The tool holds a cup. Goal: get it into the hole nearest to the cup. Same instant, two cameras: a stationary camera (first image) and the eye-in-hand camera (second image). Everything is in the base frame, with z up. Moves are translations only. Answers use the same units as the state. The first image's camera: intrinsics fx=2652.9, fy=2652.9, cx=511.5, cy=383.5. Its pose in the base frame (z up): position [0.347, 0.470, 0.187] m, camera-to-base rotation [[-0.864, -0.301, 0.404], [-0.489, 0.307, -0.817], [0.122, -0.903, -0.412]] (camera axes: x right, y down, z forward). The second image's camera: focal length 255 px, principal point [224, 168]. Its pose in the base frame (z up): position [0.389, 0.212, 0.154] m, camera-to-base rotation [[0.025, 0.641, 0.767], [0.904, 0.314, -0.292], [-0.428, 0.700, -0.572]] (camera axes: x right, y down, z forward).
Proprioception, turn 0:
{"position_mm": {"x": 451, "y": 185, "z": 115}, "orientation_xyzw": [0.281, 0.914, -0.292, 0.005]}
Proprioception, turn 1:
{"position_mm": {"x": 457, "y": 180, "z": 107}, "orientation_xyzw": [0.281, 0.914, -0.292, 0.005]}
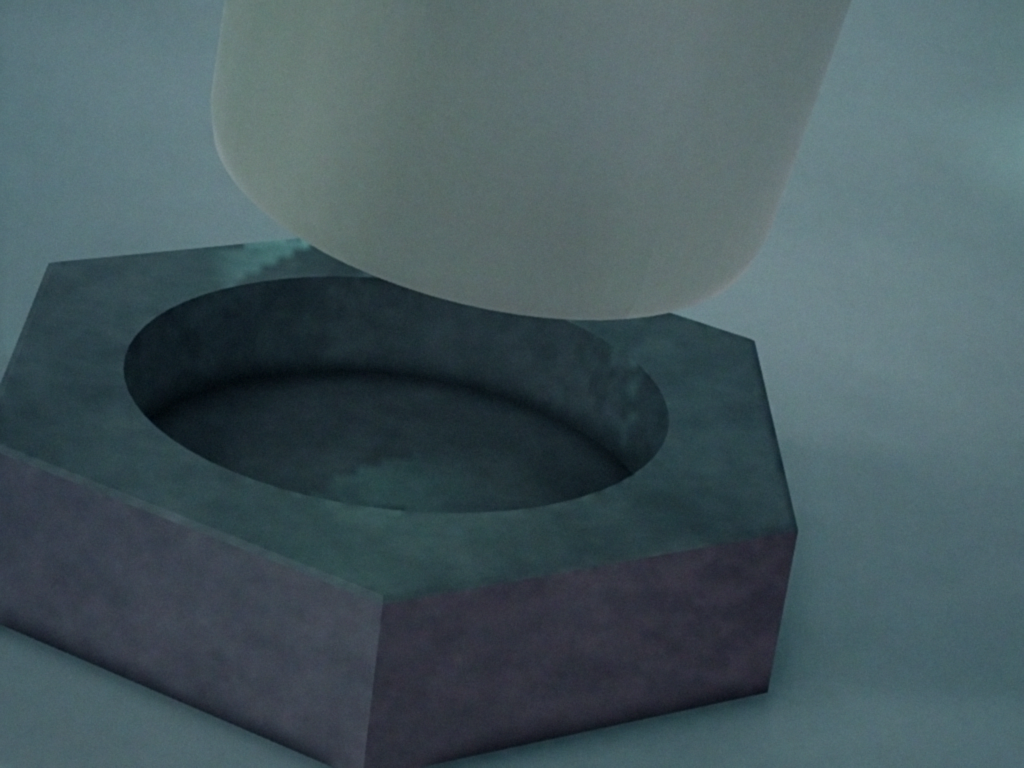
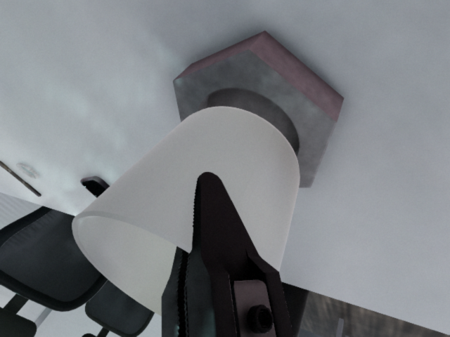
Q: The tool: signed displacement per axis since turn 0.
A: {"x": 6, "y": -5, "z": -8}
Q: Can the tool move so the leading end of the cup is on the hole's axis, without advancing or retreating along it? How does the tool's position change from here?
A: {"x": 15, "y": -9, "z": 0}
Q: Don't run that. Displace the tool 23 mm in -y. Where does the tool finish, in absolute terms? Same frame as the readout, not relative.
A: {"x": 457, "y": 157, "z": 107}
